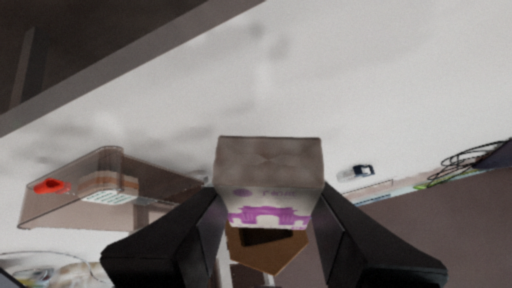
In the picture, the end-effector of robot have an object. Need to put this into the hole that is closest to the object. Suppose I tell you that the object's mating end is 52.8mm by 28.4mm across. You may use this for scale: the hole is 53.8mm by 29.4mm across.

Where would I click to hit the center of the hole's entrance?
(264,227)

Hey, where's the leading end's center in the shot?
(268,209)

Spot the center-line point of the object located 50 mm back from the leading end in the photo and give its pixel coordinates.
(268,181)

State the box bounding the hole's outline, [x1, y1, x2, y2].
[236, 207, 294, 248]

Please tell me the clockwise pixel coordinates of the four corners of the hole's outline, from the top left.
(236,218), (287,207), (294,236), (241,248)

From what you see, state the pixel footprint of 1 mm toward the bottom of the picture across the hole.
1.0

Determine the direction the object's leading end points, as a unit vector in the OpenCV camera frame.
[0.04, 0.51, 0.86]

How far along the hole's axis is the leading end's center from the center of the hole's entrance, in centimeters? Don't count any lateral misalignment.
Unclear from nearly end-on: roughly 7.4 to 10.5 cm. A look from the side would settle it.

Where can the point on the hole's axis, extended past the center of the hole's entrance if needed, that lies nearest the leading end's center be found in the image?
(257,208)

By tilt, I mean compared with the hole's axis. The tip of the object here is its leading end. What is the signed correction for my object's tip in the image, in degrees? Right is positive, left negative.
2°

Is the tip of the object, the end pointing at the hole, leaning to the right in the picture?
No

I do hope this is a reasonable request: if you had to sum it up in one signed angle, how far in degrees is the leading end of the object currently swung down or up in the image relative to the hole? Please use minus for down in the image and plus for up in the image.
-6°

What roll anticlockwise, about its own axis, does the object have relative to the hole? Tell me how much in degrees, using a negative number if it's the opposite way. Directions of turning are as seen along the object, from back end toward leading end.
-14

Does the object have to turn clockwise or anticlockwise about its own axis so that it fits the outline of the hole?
anticlockwise
